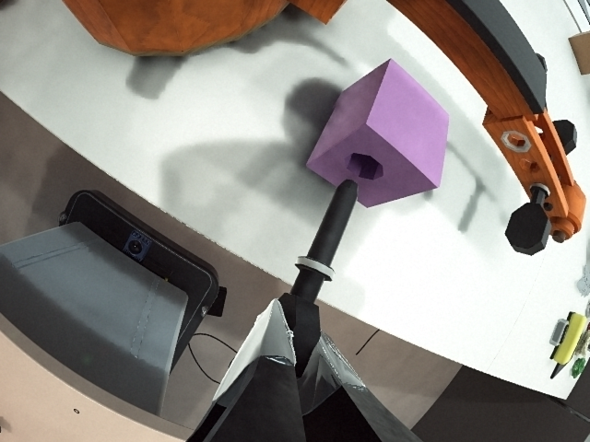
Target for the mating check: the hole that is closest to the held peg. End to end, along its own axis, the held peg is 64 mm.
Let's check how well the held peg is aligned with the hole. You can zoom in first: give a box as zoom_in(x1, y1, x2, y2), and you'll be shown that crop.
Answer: zoom_in(270, 110, 430, 270)
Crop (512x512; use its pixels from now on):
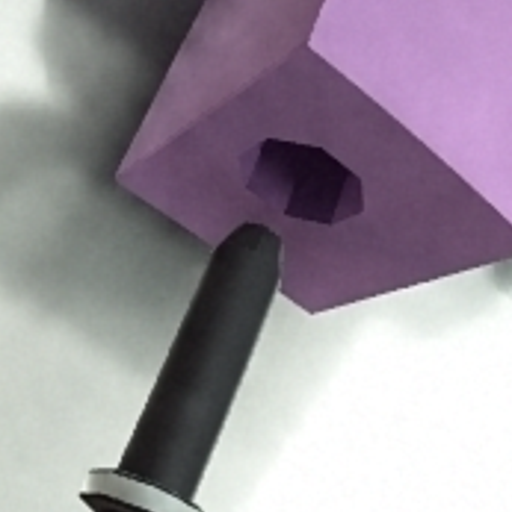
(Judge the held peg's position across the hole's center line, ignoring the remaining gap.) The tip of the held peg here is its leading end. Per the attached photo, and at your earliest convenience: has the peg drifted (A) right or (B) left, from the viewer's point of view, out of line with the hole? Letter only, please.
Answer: B
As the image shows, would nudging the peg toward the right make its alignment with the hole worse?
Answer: No
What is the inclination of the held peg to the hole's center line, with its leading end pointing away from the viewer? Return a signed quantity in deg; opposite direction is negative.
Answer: 0.4
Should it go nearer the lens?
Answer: Yes
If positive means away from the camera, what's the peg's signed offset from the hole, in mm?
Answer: +6.0 mm
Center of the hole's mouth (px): [301, 183]
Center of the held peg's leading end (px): [259, 235]
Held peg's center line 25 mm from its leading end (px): [167, 455]
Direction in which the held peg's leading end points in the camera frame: [0.41, -0.86, 0.31]
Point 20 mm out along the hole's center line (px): [232, 359]
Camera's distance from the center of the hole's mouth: 8.5 cm
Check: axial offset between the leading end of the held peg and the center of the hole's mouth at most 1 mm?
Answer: No
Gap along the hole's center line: 3.8 mm
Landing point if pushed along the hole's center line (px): [271, 206]
